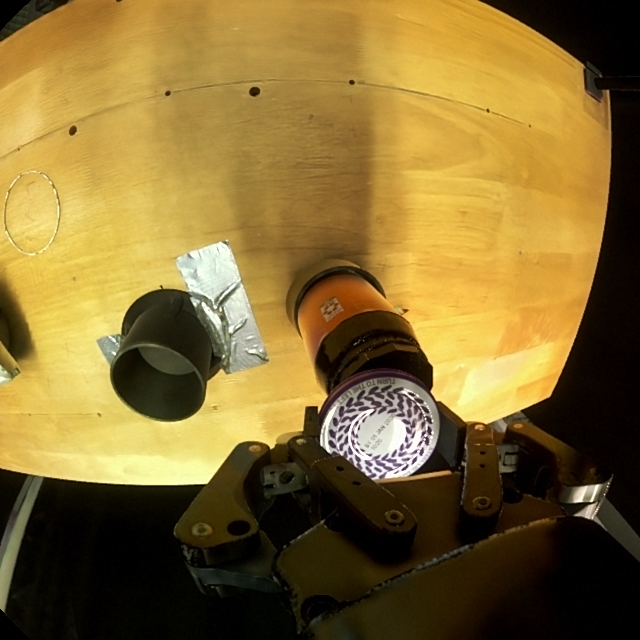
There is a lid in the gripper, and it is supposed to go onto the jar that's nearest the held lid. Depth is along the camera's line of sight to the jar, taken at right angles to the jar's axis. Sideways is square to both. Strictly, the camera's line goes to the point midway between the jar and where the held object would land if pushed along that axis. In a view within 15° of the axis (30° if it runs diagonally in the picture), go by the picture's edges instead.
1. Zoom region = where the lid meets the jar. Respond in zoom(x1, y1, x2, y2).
zoom(220, 230, 490, 500)
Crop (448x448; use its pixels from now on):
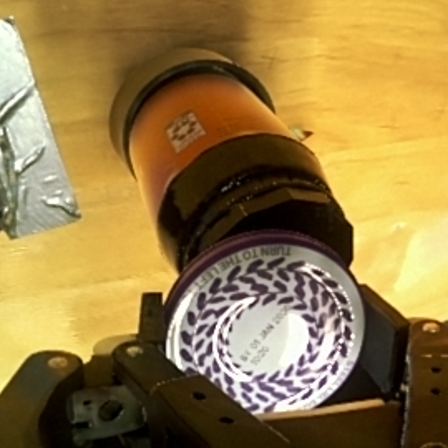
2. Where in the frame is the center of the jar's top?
[279, 273]
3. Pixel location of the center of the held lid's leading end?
[263, 329]
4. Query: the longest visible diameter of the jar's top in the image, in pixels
173 px
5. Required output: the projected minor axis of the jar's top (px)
115 px
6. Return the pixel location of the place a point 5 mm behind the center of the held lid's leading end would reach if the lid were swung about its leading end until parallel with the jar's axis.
[268, 340]
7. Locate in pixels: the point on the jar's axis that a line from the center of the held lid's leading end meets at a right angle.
[297, 304]
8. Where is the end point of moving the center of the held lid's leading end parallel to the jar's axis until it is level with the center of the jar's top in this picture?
[247, 296]
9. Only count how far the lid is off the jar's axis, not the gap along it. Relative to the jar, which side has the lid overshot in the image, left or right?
Left
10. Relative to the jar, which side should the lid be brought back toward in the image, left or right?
Right
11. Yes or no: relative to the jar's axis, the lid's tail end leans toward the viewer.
yes
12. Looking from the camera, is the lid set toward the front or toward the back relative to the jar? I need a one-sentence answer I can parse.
It is set toward the back.
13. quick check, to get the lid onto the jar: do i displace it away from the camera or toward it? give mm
toward the camera, 2.6 mm
